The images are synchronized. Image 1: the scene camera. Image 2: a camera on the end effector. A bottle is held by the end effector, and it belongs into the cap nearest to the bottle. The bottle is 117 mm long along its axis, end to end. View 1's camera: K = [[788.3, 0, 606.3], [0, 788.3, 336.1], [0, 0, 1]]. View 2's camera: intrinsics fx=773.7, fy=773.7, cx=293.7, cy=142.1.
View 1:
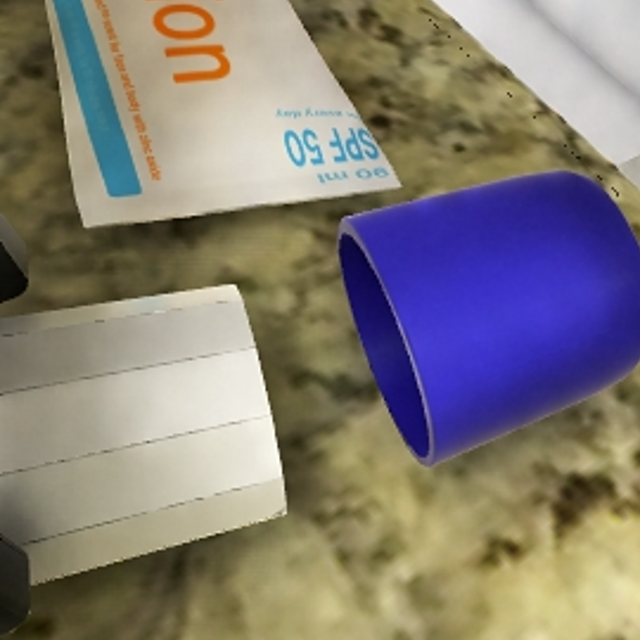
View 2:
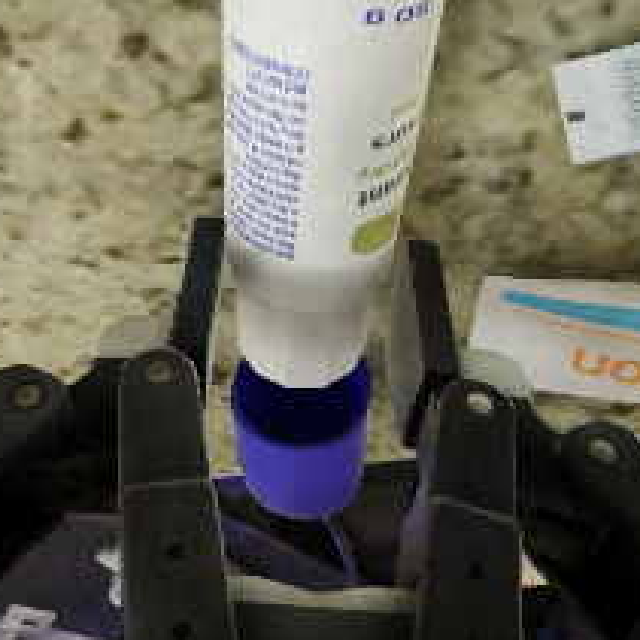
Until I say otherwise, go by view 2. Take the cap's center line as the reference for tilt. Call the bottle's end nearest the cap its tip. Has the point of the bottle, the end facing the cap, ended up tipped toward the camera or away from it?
Away from it
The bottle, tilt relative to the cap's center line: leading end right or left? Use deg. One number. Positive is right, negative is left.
-4
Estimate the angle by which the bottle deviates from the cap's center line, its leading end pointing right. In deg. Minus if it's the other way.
-4
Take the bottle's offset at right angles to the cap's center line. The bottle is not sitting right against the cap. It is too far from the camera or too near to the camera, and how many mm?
Too far from the camera, by 3.4 mm.
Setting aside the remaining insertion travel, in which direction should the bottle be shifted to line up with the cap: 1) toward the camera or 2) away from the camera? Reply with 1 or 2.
1
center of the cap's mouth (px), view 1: (383, 347)
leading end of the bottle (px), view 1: (260, 401)
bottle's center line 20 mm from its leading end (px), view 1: (90, 438)
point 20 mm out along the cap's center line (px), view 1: (237, 395)
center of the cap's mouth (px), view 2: (301, 385)
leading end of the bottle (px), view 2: (301, 330)
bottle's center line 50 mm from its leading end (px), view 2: (314, 190)
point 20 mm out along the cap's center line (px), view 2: (299, 334)
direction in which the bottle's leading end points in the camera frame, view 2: [-0.05, 0.74, 0.67]
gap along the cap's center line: 17.6 mm
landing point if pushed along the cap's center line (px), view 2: (302, 374)
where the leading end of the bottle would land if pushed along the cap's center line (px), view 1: (383, 359)
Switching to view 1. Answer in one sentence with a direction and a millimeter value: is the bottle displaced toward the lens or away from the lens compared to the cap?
It is displaced 3.0 mm away from the lens.
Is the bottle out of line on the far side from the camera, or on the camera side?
On the far side from the camera, 3.0 mm.
